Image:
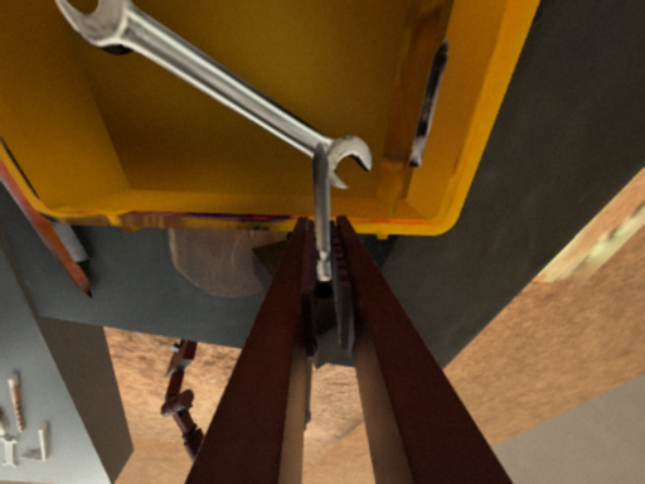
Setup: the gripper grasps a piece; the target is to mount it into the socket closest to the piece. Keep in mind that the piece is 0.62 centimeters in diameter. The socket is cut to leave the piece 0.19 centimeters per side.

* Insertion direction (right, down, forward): [-0.04, 0.89, 0.45]
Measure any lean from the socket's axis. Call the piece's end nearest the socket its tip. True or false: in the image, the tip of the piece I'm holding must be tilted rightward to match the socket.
False
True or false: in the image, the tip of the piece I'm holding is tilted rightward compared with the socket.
True
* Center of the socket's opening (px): (322, 290)
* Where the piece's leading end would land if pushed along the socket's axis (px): (323, 291)
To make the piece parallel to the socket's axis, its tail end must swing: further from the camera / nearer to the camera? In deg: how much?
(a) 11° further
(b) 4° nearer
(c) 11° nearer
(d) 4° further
c
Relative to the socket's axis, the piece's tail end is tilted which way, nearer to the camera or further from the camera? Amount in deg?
Further, 11°
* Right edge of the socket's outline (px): (333, 291)
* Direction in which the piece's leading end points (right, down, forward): [0.04, 0.96, 0.27]
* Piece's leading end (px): (324, 278)
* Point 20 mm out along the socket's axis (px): (324, 252)
